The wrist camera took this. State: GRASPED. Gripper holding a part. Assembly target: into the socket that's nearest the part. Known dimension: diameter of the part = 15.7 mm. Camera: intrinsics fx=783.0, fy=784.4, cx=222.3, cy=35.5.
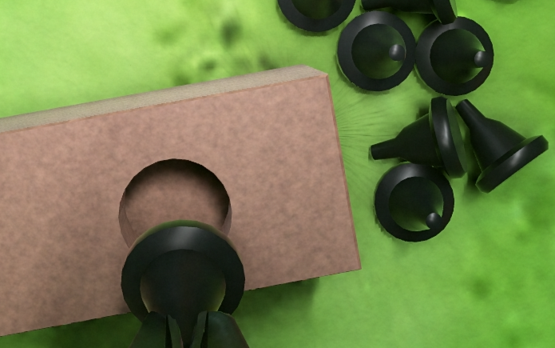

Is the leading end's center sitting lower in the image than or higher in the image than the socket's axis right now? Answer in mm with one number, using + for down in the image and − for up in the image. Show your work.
Leading end at (183, 270), socket at (175, 215)
Gap along the axis ≈ 22.2 mm
Pushed straight in, it lands at (185, 226)
Its miss has a component of 11.0 px down in the image
Scale that way ≈ 6.29 px/mm
Offset = 11.0 / 6.29 = 1.7 mm
Answer: 1.7
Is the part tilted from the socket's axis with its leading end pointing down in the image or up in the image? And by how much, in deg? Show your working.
Leading end at (183, 270)
10 mm back along its center line: (182, 317)
If it were straight, that would be at (182, 297)
The difference has a component of 21.2 px down in the image
At about 8.46 px/mm, that's 21.2 / 8.46 = 2.5 mm
Its back end leans asin(2.5 / 10) = 14° that way, so its leading end points up in the image
Answer: Up, 14°
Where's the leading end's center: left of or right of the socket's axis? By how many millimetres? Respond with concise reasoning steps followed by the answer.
Leading end at (183, 270), socket at (175, 215)
Gap along the axis ≈ 22.2 mm
Pushed straight in, it lands at (185, 226)
Its miss has a component of 10.5 px right
Scale that way ≈ 6.32 px/mm
Offset = 10.5 / 6.32 = 1.7 mm
Answer: Right, 1.7 mm
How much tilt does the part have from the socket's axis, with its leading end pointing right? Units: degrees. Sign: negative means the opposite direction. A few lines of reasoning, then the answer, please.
Leading end at (183, 270)
10 mm back along its center line: (182, 317)
If it were straight, that would be at (182, 297)
The difference has a component of 0.2 px right
At about 8.51 px/mm, that's 0.2 / 8.51 = 0.0 mm
Its back end leans asin(0.0 / 10) = 0° that way
Answer: 0
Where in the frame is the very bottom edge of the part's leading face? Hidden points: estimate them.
(183, 323)
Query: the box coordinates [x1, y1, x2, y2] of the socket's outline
[118, 158, 232, 271]
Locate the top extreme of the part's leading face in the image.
(183, 215)
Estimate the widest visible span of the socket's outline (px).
114 px
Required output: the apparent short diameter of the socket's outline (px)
112 px
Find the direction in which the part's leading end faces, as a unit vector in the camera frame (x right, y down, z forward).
[-0.03, -0.27, 0.96]
